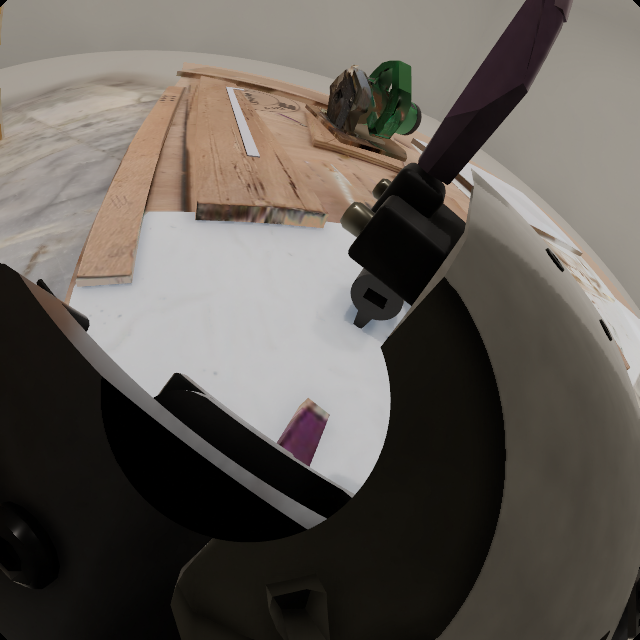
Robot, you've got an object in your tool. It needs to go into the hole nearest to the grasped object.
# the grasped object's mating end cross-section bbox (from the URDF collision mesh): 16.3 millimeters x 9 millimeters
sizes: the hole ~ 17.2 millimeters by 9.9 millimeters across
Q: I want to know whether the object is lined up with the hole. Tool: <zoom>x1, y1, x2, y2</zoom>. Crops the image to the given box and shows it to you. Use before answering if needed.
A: <zoom>190, 270, 460, 540</zoom>
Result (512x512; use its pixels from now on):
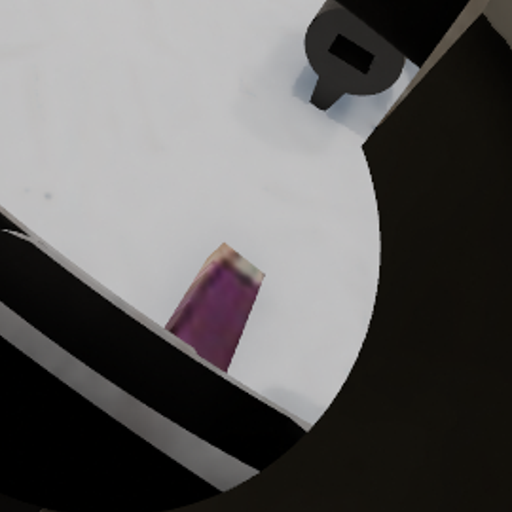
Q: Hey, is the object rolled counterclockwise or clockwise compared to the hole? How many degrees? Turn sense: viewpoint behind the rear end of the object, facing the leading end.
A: Clockwise, 8 degrees
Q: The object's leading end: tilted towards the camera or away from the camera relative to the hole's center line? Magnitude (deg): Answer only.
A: Away, 12 degrees
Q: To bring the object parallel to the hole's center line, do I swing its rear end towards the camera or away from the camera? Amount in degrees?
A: Away, 12 degrees
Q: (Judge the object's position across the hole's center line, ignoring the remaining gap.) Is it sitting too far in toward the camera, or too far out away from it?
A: Too far out away from it
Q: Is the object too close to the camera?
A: No.
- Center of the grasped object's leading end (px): (236, 265)
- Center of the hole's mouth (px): (352, 54)
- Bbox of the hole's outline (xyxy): [327, 33, 378, 75]
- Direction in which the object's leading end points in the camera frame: [0.32, -0.46, 0.83]
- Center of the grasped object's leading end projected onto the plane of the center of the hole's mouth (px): (349, 59)
